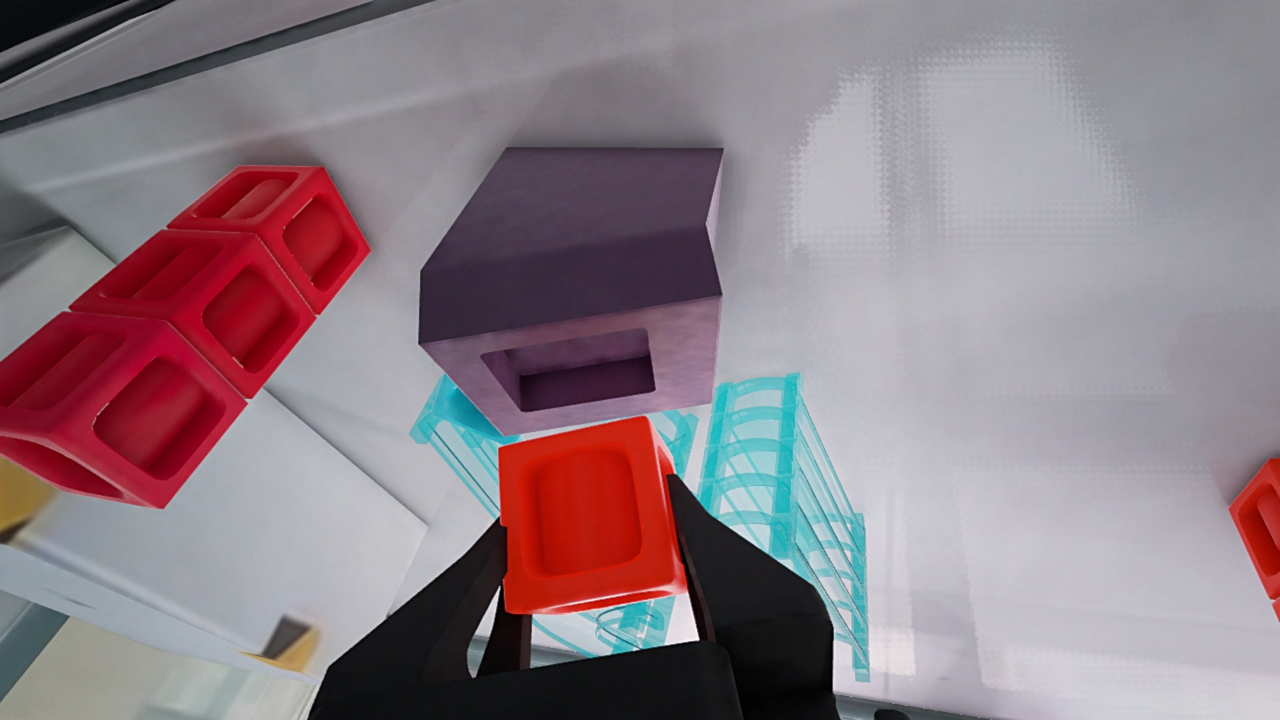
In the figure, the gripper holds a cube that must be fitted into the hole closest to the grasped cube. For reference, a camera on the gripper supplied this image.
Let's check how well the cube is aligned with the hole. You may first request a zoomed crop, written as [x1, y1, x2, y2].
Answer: [290, 280, 700, 690]
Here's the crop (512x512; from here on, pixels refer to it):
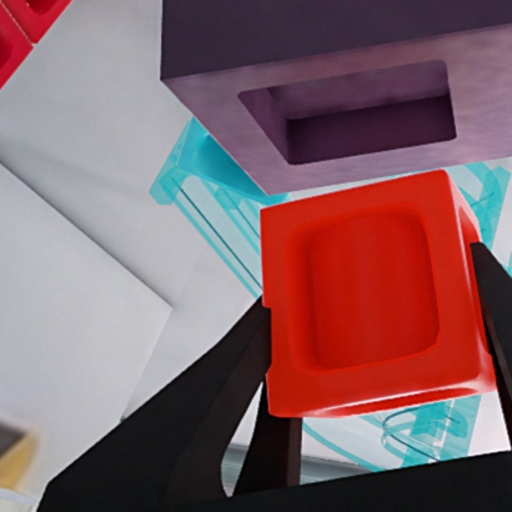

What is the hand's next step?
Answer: Turn the cube 7.5° clockwise, as seen from its back end. Move the cube 2.2 mm to the left and 2.4 mm toward the viewer. Then guide it straight in.

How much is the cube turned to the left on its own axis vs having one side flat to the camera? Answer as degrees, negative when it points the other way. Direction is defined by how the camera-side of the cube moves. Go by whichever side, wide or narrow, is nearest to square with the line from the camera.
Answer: +14.2

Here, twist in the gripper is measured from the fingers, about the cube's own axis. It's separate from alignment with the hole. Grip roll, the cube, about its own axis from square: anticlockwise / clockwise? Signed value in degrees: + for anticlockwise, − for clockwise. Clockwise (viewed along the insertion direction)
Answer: +7.5

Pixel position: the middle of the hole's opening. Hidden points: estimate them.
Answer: (358, 118)

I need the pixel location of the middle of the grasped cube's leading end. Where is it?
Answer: (377, 211)

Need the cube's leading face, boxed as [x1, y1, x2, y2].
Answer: [255, 164, 477, 248]

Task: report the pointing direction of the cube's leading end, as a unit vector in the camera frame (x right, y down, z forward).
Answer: [-0.15, -0.89, 0.43]

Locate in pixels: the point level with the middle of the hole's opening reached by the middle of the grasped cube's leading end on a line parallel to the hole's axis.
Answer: (367, 121)

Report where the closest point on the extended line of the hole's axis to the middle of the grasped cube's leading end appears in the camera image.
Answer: (367, 209)

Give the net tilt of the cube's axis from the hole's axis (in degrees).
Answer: 0.7
